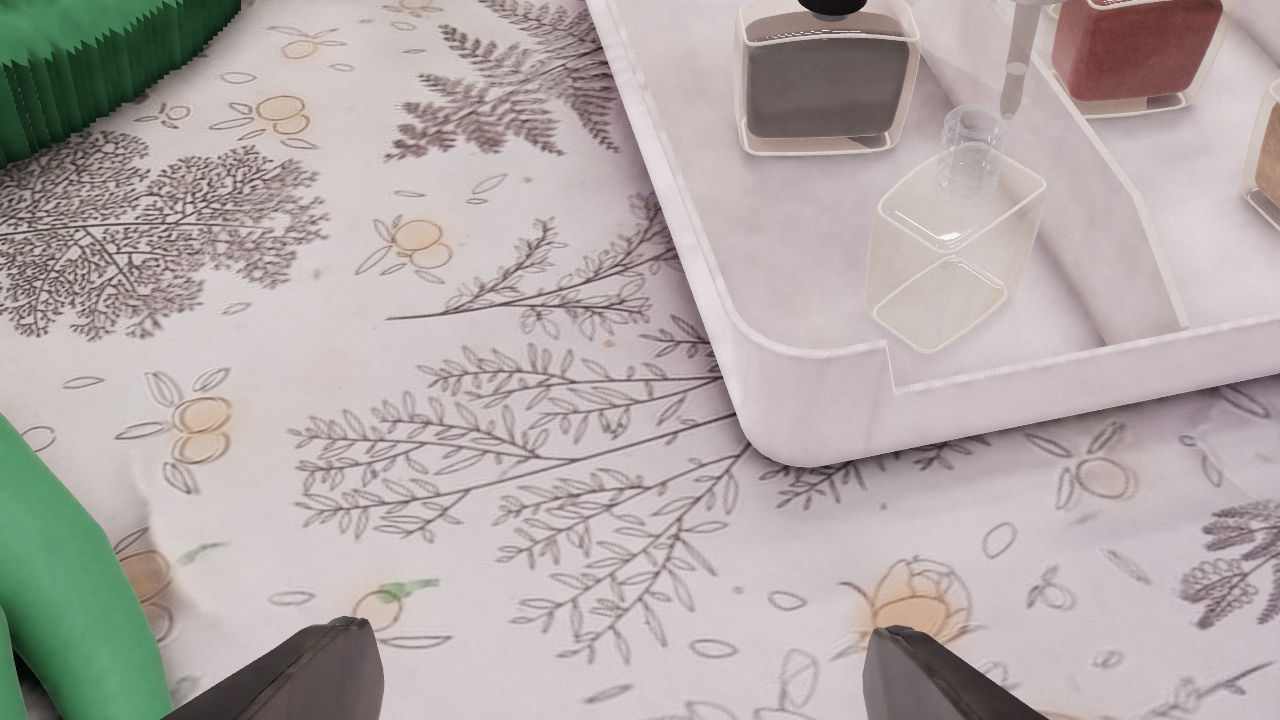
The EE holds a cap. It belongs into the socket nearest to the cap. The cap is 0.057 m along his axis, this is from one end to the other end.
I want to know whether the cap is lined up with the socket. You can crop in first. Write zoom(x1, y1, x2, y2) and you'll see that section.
zoom(930, 0, 1130, 200)
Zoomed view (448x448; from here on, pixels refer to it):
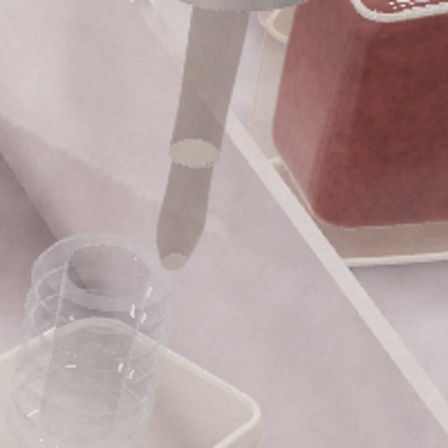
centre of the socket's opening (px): (107, 271)
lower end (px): (174, 261)
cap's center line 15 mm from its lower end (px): (205, 97)
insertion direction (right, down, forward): [0.02, 0.67, 0.74]
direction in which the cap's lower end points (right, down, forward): [0.05, 0.67, 0.74]
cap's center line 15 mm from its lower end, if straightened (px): (211, 97)
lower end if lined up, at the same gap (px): (113, 242)
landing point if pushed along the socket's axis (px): (167, 290)
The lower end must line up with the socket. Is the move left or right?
left
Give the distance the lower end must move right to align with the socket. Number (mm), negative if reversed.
-4.8
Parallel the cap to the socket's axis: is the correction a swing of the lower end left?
yes
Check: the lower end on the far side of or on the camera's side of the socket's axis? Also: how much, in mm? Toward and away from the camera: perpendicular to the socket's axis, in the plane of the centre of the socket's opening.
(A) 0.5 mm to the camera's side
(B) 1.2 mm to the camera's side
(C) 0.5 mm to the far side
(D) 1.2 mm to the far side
B
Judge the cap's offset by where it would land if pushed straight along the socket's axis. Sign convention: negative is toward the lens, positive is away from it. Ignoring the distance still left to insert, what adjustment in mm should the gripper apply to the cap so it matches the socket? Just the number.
1.2
